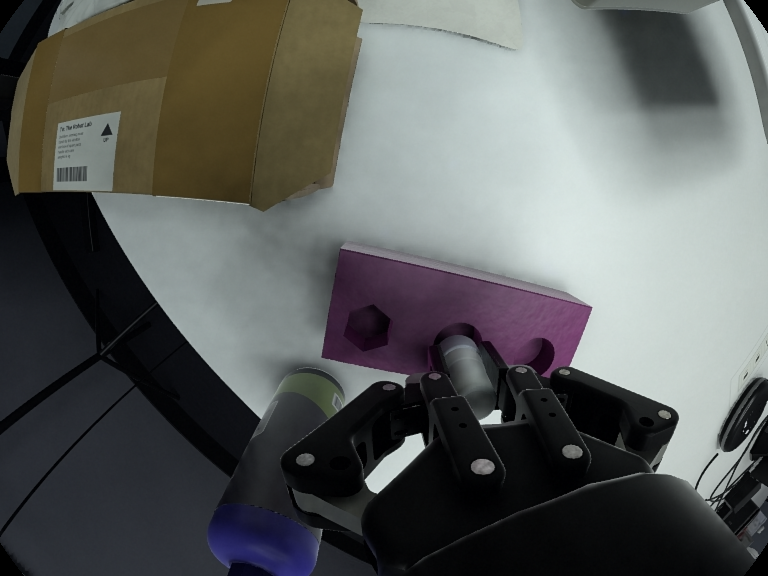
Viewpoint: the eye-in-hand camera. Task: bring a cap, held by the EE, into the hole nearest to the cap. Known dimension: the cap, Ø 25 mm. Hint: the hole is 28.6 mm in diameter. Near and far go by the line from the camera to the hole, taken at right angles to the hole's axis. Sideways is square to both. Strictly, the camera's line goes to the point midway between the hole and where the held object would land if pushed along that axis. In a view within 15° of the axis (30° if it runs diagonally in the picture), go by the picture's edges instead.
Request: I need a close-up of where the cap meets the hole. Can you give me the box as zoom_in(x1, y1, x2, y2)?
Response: zoom_in(370, 310, 530, 470)
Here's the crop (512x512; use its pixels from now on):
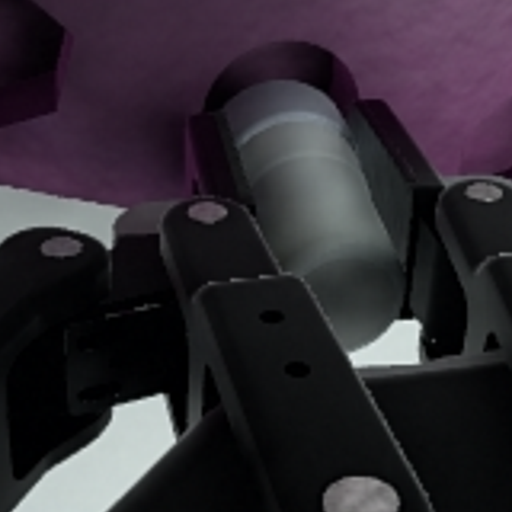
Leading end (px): (275, 144)
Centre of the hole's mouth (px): (281, 115)
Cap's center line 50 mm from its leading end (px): (338, 300)
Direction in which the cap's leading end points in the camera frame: [0.03, -0.22, 0.97]
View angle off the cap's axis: 27°
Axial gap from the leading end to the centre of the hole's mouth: 1 mm
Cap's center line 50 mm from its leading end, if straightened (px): (347, 312)
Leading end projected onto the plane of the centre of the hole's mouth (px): (274, 142)
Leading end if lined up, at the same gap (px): (283, 118)
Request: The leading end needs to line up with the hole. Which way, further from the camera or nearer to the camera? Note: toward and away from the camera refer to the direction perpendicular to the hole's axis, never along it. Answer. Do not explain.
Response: Nearer
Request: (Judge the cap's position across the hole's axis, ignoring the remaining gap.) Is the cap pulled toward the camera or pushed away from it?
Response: pushed
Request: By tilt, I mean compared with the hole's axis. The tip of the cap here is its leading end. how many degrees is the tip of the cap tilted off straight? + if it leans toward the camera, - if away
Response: -3°
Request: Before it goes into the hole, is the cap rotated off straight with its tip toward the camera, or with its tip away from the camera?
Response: It's rotated with its tip away from the camera.
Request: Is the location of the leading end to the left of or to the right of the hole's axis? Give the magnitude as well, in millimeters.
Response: Left, 3 mm
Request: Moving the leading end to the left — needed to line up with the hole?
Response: No
